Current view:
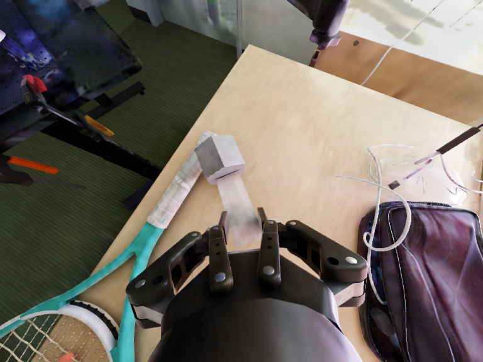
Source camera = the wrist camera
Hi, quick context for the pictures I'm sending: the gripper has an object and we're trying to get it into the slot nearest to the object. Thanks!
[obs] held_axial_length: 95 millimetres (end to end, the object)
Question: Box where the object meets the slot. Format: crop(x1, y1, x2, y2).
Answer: crop(170, 120, 290, 240)
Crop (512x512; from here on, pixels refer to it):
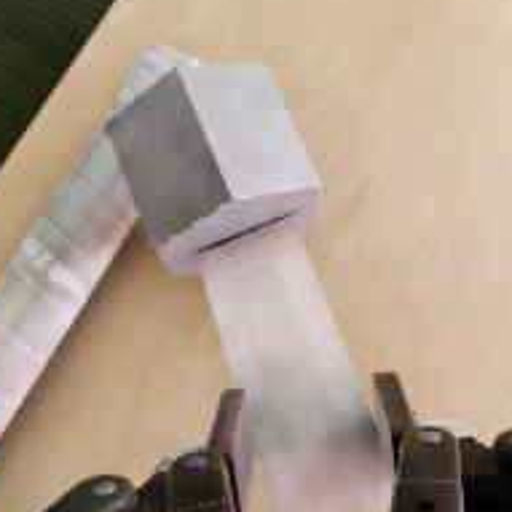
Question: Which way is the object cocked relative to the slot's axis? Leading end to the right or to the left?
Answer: right
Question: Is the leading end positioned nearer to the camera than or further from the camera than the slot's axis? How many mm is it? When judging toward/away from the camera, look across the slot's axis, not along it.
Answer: Unclear from this view: probably between 3.0 mm nearer and 10.0 mm further. I'd look again from closer, or from another side.
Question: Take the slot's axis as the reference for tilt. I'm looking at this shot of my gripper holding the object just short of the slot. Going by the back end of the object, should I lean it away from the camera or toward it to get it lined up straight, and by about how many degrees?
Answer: Away from the camera, 15°
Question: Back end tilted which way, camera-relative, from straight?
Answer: Toward the camera.
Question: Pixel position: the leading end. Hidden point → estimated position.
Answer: (245, 239)
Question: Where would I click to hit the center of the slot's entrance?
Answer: (243, 233)
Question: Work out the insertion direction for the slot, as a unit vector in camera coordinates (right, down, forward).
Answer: [-0.39, -0.89, 0.23]
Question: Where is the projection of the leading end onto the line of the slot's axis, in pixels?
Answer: (246, 239)
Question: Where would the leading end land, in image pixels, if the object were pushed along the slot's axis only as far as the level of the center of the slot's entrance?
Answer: (243, 233)
